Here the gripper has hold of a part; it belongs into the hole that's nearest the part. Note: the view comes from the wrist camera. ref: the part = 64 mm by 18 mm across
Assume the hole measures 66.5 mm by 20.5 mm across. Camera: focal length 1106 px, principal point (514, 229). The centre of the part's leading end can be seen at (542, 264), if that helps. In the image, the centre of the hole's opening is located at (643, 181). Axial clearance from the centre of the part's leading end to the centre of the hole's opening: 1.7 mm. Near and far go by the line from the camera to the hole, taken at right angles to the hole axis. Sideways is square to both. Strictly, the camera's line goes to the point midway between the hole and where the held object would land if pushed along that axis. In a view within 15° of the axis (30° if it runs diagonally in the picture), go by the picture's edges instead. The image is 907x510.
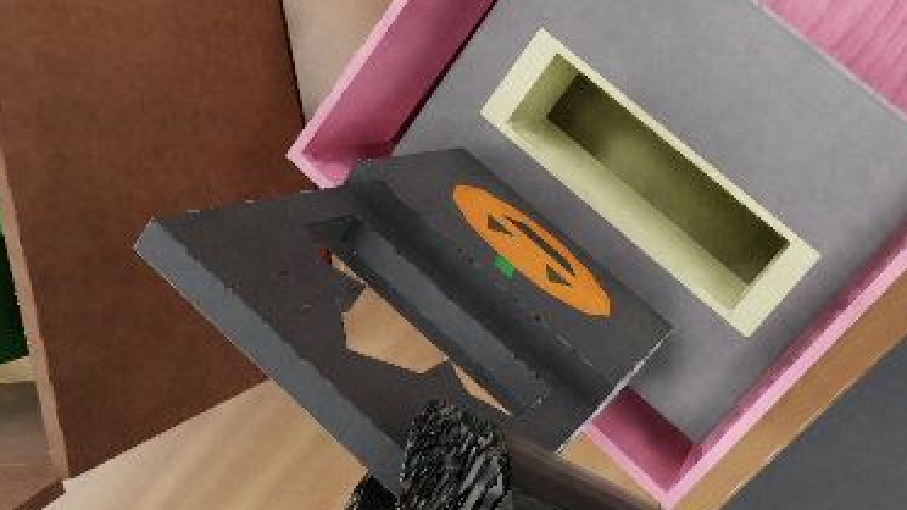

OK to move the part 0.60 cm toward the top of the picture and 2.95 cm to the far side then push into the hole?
No. That move goes the wrong way. Shift the part 0.60 cm toward the top of the picture and 2.95 cm to the near side. Then push it straight in.
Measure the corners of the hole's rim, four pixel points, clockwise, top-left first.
(557, 51), (791, 243), (730, 313), (504, 123)
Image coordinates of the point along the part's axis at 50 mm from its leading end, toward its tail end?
(459, 304)
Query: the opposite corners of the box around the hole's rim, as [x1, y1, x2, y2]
[504, 51, 791, 313]
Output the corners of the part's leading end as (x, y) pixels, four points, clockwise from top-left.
(462, 145), (674, 327), (625, 385), (419, 205)
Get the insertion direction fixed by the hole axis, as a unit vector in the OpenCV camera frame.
[0.33, -0.14, 0.93]
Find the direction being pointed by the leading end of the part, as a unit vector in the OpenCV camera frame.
[0.34, -0.12, 0.93]
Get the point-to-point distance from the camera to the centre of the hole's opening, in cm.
24.7 cm
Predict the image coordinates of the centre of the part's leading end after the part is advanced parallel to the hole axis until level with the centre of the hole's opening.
(545, 262)
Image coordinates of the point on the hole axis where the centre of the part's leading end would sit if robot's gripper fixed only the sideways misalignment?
(641, 182)
